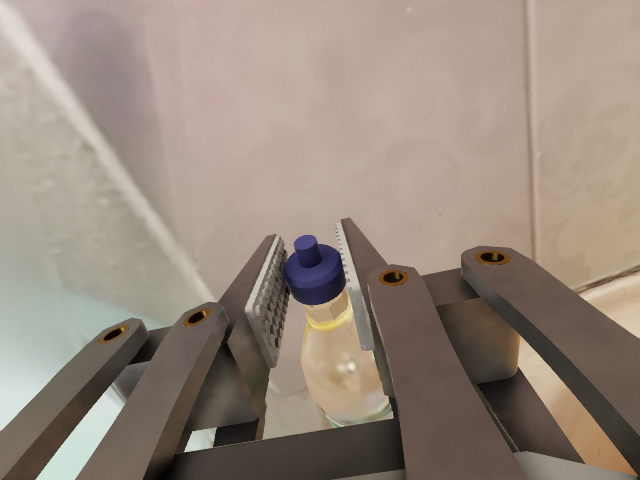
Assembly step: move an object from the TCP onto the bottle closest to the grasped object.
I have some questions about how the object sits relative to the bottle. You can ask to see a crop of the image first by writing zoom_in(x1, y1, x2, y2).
zoom_in(250, 190, 390, 330)
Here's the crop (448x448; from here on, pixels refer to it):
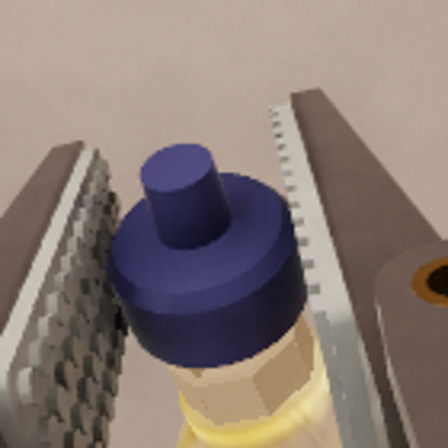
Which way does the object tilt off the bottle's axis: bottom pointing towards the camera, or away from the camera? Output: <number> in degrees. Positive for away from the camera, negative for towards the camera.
14.1
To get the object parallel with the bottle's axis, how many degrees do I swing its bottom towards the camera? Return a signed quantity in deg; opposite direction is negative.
14.1
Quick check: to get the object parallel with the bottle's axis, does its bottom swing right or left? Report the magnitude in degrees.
5.7 degrees right
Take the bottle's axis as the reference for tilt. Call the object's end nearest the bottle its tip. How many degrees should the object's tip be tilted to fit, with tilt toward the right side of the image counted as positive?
5.7°
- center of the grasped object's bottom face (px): (217, 292)
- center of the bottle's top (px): (233, 334)
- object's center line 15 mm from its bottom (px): (190, 210)
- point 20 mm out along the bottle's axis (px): (174, 216)
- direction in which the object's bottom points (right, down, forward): [0.22, 0.78, 0.59]
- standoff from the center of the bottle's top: 0.007 m
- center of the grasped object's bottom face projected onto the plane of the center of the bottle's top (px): (236, 331)
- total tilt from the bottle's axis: 15.2 degrees
